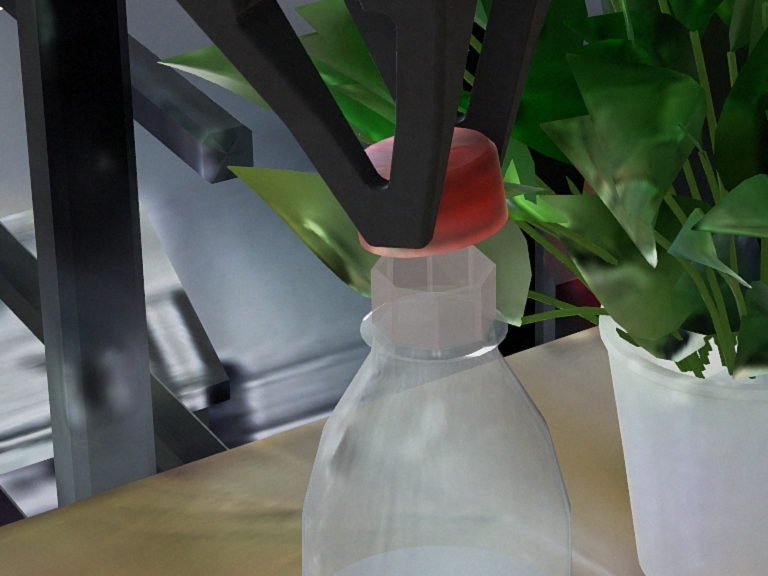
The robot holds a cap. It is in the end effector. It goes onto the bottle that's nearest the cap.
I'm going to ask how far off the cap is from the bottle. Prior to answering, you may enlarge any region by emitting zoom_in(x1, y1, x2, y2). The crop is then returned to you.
zoom_in(330, 140, 570, 380)
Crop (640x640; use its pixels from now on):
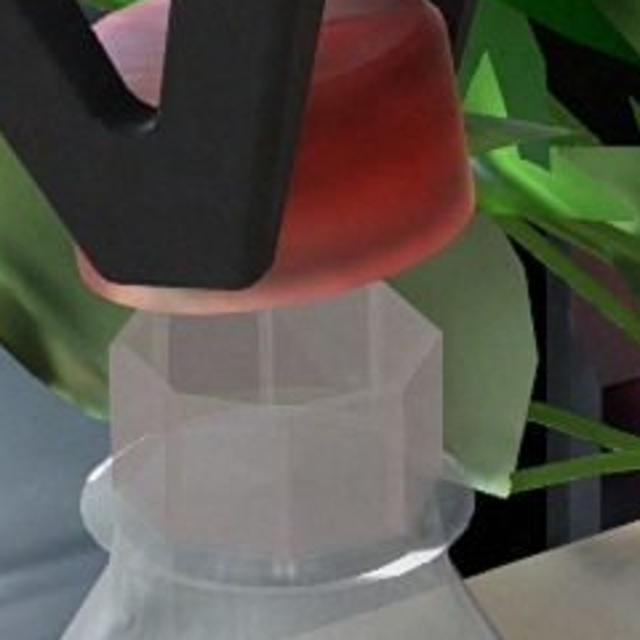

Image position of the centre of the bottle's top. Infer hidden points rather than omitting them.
(276, 338)

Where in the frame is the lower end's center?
(276, 230)

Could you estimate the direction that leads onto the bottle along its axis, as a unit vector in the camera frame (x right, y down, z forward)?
[0.02, 0.89, 0.46]

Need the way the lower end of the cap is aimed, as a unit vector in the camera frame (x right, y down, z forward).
[0.18, 0.90, 0.39]

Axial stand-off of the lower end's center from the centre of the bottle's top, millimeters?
10.0 mm

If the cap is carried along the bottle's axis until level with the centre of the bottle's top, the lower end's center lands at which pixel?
(278, 340)

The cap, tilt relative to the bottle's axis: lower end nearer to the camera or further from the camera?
Nearer

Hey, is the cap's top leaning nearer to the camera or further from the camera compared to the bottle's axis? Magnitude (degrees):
4.0° further

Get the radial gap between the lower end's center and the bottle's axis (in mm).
0.3
